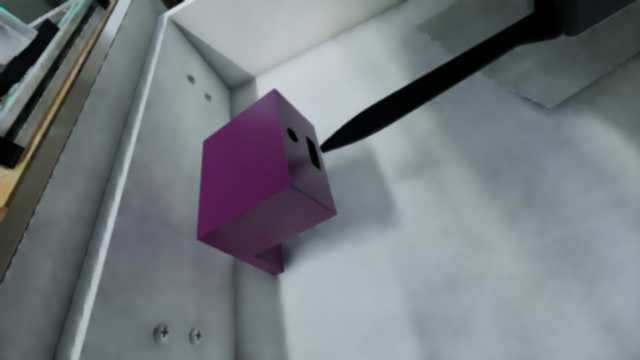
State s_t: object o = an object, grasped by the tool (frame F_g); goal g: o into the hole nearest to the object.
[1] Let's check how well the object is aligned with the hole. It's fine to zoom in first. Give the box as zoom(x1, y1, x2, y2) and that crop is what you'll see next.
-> zoom(290, 90, 400, 200)
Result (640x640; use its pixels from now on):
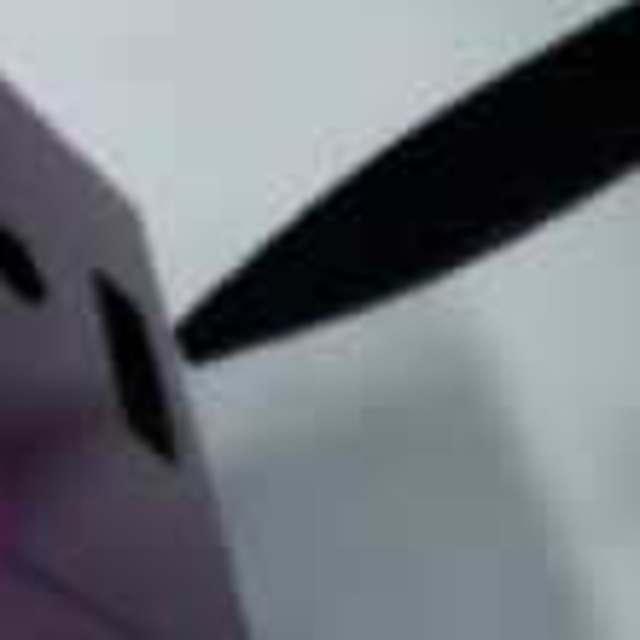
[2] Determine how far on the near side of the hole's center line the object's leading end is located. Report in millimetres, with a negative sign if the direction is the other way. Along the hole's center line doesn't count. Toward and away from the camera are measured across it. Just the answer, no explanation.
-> -0.1
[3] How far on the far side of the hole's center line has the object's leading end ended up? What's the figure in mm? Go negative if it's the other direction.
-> 0.1
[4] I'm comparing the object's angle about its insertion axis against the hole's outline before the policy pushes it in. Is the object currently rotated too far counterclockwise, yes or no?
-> Yes.
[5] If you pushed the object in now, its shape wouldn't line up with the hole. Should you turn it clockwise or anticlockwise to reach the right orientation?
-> Turn it clockwise.
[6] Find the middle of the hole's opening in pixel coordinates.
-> (136, 367)
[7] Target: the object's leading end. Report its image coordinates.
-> (181, 348)
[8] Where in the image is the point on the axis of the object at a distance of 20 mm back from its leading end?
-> (383, 227)
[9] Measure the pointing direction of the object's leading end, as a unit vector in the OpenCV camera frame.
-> [-0.81, 0.45, 0.38]
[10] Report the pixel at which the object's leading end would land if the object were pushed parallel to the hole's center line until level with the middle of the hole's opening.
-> (140, 373)
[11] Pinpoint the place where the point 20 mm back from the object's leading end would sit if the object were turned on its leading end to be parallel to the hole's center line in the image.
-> (384, 226)
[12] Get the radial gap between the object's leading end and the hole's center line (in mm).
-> 0.6
